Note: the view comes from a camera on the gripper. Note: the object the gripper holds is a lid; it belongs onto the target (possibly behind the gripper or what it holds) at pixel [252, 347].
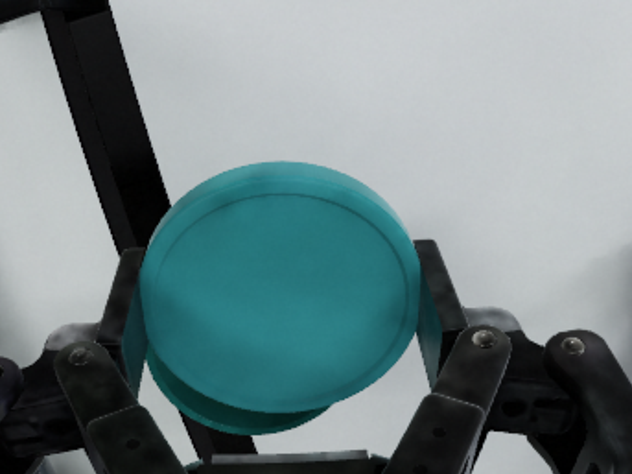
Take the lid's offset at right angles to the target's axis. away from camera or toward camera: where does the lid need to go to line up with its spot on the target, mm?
away from camera, 28 mm
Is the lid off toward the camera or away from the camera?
toward the camera
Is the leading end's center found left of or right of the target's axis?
Right
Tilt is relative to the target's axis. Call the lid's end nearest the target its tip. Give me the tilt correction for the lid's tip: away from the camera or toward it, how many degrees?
Away from the camera, 10°
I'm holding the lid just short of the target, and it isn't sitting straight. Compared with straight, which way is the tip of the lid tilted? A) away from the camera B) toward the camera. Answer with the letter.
B
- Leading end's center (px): (280, 288)
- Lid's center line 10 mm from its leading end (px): (281, 309)
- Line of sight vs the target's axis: 27°
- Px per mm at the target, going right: 3.3
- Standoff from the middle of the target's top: 20 mm
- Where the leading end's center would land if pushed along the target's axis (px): (278, 261)
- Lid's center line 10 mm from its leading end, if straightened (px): (281, 303)
